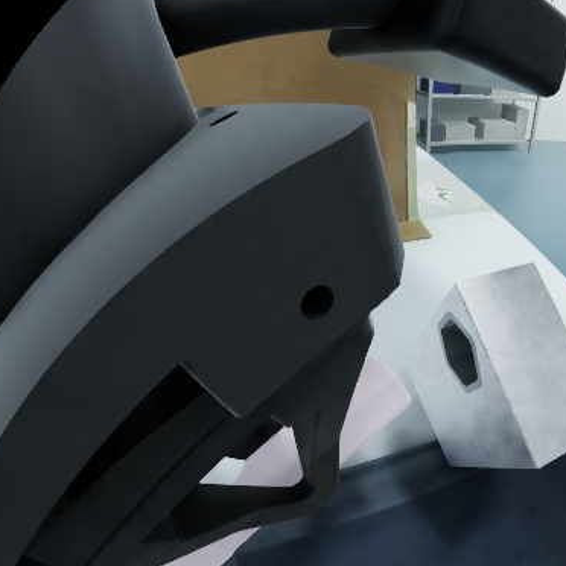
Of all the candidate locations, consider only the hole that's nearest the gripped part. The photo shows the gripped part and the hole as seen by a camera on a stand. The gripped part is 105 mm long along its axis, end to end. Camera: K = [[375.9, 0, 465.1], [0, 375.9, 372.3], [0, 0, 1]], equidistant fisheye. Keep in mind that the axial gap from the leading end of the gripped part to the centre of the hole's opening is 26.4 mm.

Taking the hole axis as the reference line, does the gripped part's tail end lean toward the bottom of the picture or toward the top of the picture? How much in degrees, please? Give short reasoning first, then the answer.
Leading end at (391, 380)
50 mm back along its center line: (277, 478)
If it were straight, that would be at (252, 434)
The difference has a component of 48.8 px toward the bottom of the picture
At about 3.16 px/mm, that's 48.8 / 3.16 = 15.4 mm
Its tail end leans asin(15.4 / 50) = 18° that way, so its leading end points toward the top of the picture
Final answer: down, 18°
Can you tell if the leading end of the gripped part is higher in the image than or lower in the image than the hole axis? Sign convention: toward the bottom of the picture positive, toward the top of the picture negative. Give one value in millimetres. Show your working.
Leading end at (391, 380), hole at (458, 353)
Gap along the axis ≈ 26.4 mm
Pushed straight in, it lands at (459, 354)
Its miss has a component of 1.1 px toward the bottom of the picture
Scale that way ≈ 2.78 px/mm
Offset = 1.1 / 2.78 = 0.4 mm
Final answer: 0.4
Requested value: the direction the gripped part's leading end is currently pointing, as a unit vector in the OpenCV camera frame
[0.69, -0.61, 0.39]
